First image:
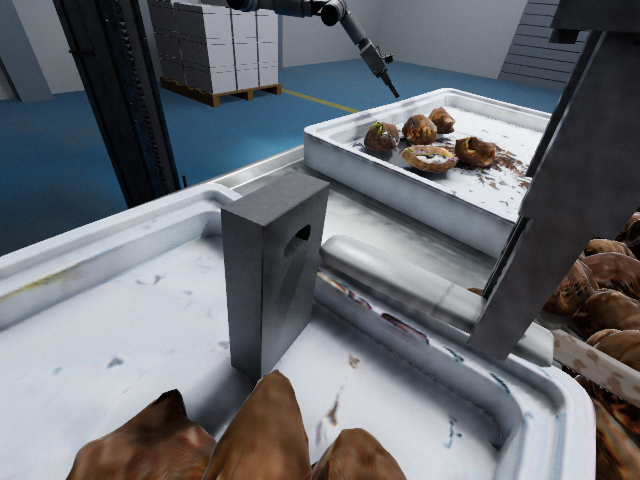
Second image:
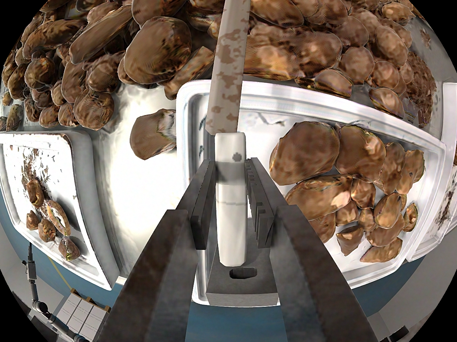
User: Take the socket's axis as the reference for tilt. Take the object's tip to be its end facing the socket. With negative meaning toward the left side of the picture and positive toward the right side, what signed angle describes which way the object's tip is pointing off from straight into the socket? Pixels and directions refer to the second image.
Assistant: -4°
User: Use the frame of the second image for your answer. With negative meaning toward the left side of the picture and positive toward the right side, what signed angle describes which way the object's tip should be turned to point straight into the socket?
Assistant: +4°
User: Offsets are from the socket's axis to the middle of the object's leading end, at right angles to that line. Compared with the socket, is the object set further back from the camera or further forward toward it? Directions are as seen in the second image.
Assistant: Further back
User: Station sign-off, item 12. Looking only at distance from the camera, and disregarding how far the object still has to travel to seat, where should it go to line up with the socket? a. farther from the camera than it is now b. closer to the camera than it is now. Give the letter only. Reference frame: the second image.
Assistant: b
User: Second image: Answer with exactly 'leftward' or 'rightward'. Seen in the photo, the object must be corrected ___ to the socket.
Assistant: rightward
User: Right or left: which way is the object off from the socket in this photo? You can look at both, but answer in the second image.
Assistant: It's off to the left.
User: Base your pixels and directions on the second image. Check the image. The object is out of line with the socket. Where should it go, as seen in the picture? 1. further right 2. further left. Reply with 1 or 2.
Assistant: 1
